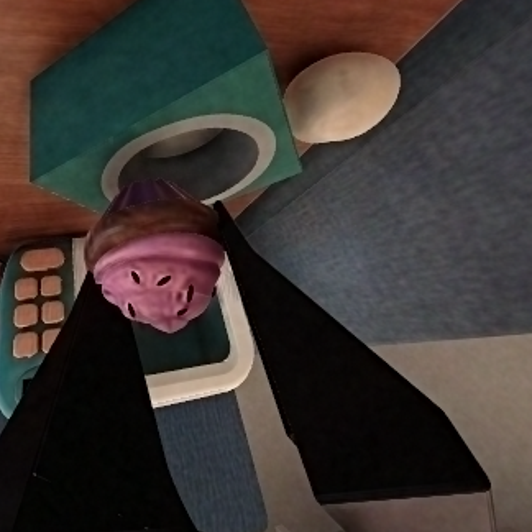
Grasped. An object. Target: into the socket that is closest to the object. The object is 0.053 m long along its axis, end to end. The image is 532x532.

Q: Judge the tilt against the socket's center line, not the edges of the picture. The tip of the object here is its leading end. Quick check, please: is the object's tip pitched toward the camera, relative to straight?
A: No
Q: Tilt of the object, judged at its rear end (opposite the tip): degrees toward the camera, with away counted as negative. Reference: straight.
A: 11.2°
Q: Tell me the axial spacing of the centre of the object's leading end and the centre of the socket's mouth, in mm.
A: 4
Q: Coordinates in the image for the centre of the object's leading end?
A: [147, 198]
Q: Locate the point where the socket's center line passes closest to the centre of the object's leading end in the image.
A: [190, 184]
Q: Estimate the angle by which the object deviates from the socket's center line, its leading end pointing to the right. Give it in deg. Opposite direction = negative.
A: 0.0
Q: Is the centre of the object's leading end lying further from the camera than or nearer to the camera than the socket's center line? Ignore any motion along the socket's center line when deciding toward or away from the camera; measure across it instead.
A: Further
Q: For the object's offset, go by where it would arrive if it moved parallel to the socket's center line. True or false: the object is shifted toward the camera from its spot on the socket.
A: False
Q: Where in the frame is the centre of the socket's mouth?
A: [187, 175]
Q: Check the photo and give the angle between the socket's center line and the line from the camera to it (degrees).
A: 60.6
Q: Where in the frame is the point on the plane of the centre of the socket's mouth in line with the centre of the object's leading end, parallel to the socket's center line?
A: [145, 189]
